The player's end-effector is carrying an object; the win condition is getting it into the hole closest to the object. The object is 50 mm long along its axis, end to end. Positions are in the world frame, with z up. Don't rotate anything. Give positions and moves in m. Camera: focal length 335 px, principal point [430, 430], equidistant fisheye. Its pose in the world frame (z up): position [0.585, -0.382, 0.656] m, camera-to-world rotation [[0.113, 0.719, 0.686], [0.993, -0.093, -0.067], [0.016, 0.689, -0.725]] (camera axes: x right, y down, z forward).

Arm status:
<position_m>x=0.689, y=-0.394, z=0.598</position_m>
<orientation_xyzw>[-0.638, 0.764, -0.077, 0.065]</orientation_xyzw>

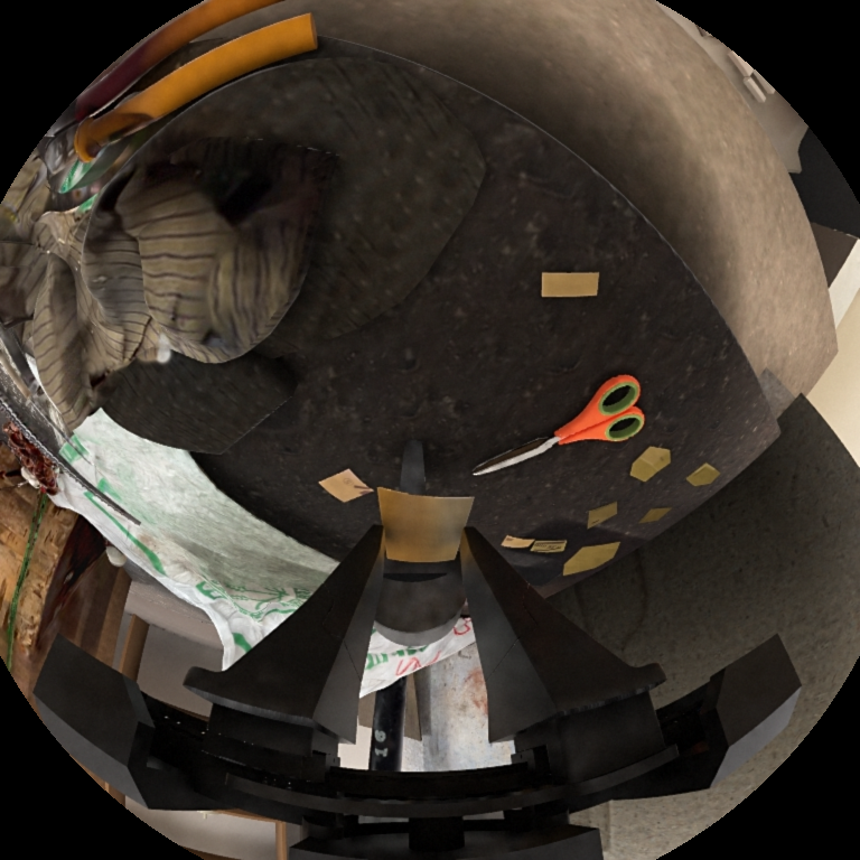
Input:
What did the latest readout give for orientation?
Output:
[-0.638, 0.764, -0.077, 0.065]
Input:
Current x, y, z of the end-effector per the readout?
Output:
x=0.689, y=-0.394, z=0.598
